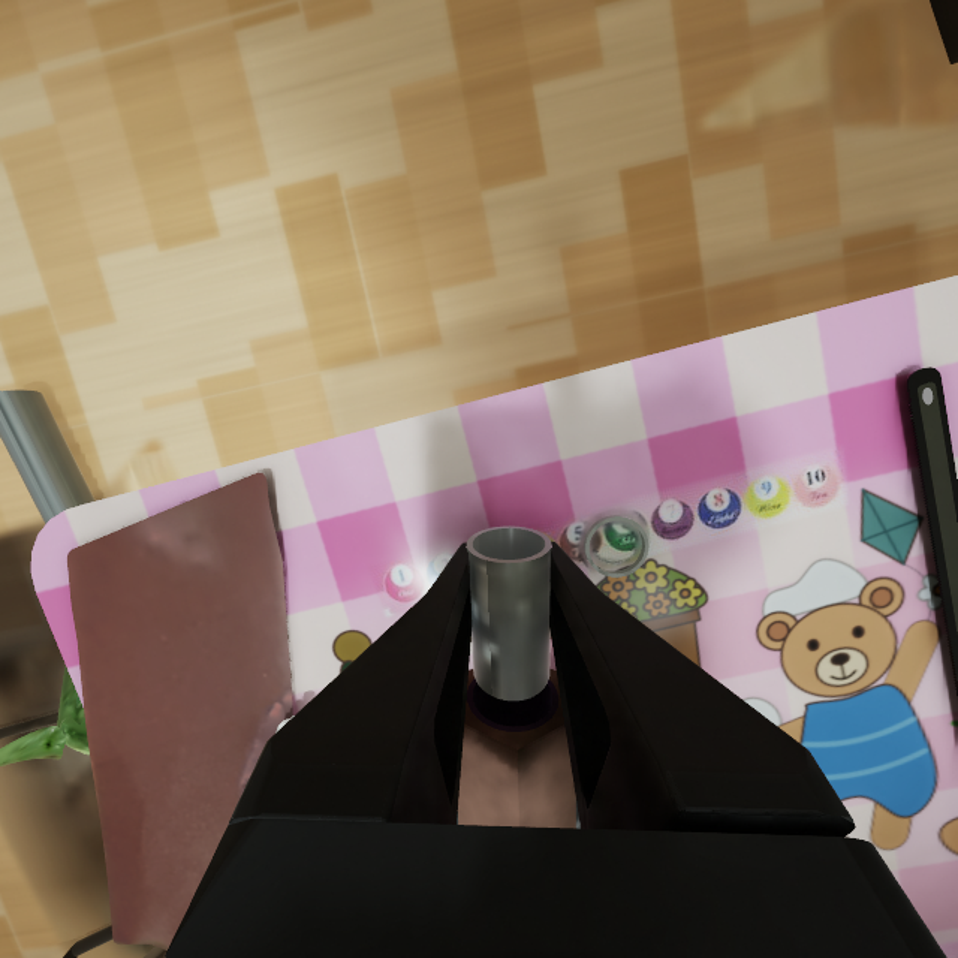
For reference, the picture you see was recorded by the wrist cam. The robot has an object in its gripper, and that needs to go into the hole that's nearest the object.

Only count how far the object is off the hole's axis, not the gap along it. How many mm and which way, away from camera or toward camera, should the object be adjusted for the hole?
3 mm toward the camera.
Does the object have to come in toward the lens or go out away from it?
in
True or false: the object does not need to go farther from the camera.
True
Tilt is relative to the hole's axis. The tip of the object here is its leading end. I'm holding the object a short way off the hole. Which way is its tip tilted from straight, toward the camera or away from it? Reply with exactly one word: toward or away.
away
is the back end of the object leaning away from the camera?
no
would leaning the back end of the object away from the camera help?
yes
